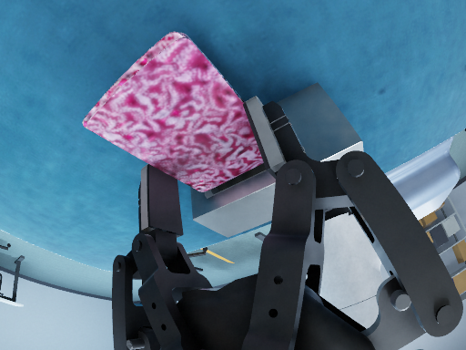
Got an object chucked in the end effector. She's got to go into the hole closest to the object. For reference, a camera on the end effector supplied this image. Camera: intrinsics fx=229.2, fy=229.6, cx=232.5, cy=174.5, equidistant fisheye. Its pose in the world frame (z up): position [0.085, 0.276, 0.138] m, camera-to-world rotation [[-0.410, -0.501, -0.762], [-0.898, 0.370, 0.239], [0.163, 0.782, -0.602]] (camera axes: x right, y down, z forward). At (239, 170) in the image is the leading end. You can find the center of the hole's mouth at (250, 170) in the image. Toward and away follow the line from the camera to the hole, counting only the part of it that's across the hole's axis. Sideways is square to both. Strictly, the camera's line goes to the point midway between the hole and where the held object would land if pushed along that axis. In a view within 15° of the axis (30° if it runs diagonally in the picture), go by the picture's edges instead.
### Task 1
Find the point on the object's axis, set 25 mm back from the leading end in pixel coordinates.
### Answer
(216, 153)
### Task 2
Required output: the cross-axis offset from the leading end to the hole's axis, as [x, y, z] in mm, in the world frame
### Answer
[0.5, -4.9, -2.3]
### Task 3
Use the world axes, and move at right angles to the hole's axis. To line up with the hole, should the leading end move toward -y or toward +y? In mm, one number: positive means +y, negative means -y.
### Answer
-5
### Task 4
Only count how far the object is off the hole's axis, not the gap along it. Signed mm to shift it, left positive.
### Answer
-5 mm
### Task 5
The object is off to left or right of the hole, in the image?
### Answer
Left
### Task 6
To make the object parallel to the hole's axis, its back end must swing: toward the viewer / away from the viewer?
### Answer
away
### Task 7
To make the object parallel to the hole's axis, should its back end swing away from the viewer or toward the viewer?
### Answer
away
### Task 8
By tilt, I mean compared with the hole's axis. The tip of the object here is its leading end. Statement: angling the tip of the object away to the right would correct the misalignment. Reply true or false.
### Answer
false
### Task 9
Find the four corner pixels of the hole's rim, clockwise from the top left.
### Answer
(210, 184), (291, 144), (296, 154), (211, 195)
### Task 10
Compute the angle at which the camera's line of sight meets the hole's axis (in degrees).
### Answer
40
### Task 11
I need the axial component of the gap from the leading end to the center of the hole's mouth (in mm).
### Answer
8
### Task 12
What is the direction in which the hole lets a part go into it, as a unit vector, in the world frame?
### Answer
[-1.00, -0.09, 0.00]
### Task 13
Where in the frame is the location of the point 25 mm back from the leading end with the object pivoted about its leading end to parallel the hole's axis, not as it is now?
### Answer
(217, 148)
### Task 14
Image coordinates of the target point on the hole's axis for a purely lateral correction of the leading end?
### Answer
(245, 164)
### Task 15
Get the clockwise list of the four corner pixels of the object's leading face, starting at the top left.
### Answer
(203, 185), (277, 146), (280, 154), (204, 192)
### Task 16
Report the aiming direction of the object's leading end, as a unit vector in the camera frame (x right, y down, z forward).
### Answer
[0.51, 0.37, 0.78]
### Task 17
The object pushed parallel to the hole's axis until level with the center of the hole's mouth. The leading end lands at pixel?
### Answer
(245, 176)
